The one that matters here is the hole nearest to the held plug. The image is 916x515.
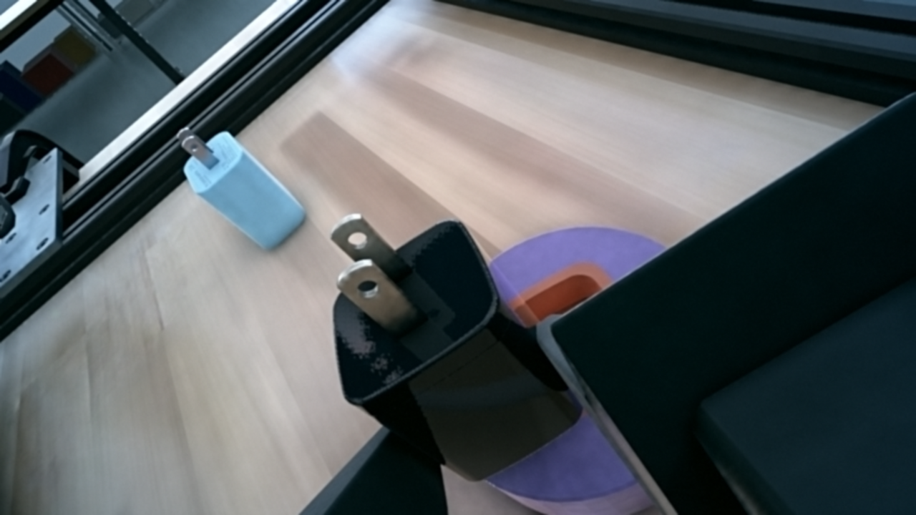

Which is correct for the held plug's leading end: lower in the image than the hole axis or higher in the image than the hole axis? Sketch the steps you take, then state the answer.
Leading end at [503, 396], hole at [558, 342]
Gap along the axis ≈ 17.8 mm
Pushed straight in, it lands at [531, 423]
Its miss has a component of 74.2 px toward the bottom of the picture
Scale that way ≈ 3.73 px/mm
Offset = 74.2 / 3.73 = 19.9 mm
Answer: lower
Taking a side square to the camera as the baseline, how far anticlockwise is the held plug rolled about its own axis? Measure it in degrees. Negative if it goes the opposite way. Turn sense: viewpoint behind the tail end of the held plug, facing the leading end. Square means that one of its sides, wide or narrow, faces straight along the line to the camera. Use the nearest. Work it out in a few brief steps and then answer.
Across its leading end, its midline runs from [444, 432] to [564, 359]
Square to the camera, that would run from [454, 451] to [551, 343]
So it's rolled about 20° clockwise
Answer: -20
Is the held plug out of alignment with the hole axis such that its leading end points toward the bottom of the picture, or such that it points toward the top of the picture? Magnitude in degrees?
4° down
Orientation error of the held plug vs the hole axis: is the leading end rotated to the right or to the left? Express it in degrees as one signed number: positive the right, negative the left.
+4
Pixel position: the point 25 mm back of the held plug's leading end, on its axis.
[444, 339]
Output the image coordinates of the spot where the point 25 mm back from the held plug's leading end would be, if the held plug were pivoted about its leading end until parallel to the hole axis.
[451, 346]
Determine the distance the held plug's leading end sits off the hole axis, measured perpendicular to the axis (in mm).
21.8
